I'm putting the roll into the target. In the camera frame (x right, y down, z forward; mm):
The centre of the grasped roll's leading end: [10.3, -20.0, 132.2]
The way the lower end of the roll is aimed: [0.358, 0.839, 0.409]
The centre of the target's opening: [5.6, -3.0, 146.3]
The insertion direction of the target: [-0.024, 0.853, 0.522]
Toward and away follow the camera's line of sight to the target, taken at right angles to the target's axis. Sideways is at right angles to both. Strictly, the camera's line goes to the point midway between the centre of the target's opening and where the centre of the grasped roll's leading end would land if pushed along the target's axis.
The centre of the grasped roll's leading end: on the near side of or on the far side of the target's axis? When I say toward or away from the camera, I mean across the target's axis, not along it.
near side
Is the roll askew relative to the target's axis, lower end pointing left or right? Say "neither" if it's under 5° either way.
right
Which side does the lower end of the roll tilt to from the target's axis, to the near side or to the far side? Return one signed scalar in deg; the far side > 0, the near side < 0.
-3.8
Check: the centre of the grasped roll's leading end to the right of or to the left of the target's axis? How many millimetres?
right, 4.4 mm
